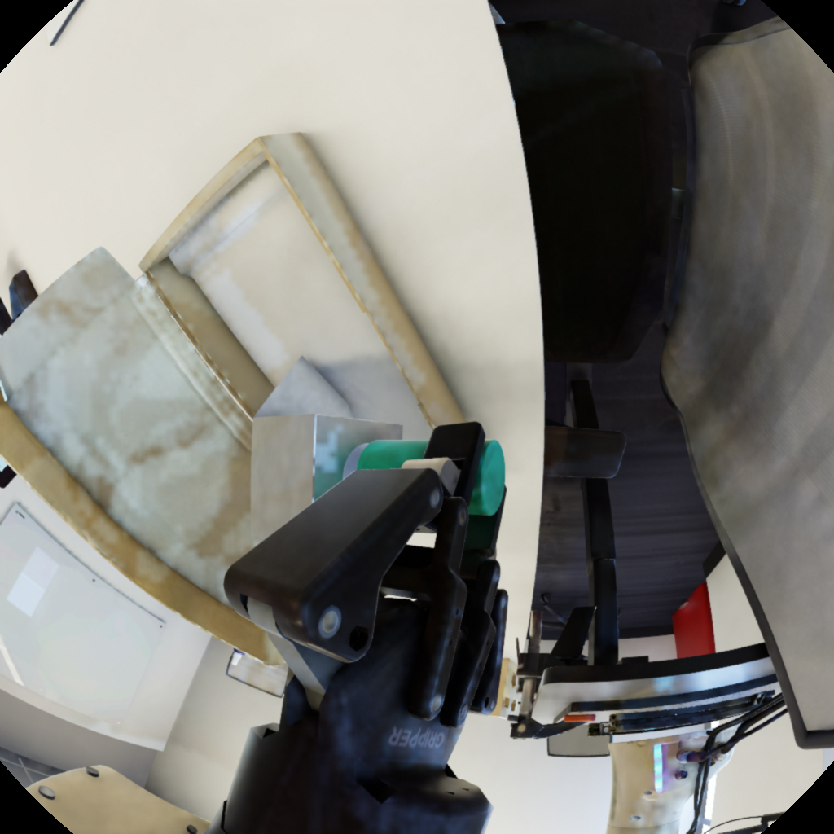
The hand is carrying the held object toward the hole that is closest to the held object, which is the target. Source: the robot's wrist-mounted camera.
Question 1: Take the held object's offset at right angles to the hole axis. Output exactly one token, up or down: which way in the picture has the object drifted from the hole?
up
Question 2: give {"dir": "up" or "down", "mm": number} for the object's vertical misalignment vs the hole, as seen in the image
{"dir": "up", "mm": 2}
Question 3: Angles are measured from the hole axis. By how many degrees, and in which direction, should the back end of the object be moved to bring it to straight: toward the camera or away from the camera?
6°, toward the camera
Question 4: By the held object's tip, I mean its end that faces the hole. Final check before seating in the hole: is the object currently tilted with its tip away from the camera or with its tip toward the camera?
It is tilted with its tip 6° toward the camera.
